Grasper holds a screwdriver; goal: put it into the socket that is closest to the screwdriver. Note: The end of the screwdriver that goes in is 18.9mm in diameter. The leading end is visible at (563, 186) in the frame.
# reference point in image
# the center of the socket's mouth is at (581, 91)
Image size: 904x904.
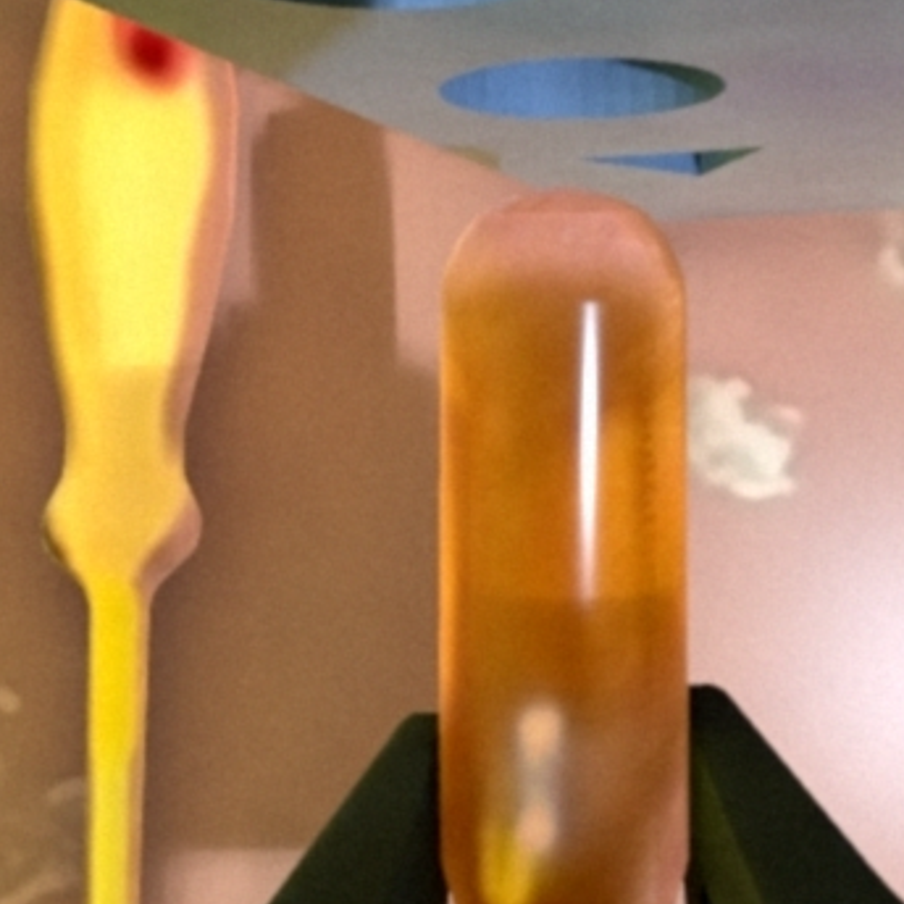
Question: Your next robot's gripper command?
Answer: Tilt the screwdriver's rear end 7° toward the camera, pivoting on its leading end. Move the screwdriver 1.5 mm right and 2.4 mm away from the camera. Then push it straight in.
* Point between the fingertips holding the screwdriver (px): (563, 756)
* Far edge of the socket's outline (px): (580, 119)
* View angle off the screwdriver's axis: 89°
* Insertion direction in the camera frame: [-0.01, -1.00, 0.05]
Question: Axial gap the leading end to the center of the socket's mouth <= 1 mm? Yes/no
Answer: No
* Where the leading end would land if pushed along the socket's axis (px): (562, 85)
